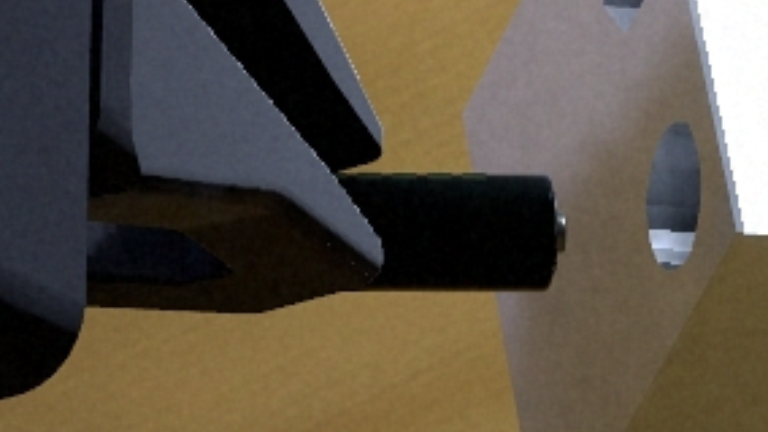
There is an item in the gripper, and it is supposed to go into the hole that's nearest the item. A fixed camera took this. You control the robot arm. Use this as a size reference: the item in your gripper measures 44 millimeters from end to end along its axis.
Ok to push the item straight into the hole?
Not yet. Swing the item's back end 3 degrees up in the image and 13 degrees closer to the camera, pivoting on its leading end. Shift the item 3.8 mm up in the image. Then slide it straight in.

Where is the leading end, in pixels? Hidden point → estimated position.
(564, 233)

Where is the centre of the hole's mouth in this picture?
(673, 195)

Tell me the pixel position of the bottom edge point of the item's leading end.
(564, 291)

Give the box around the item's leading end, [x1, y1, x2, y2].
[558, 176, 571, 290]

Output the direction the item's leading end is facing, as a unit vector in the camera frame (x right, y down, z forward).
[0.99, 0.01, 0.14]

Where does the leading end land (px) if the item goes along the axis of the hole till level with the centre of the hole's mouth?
(671, 239)

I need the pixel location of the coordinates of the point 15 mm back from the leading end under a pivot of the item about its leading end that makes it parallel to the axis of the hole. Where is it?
(400, 224)
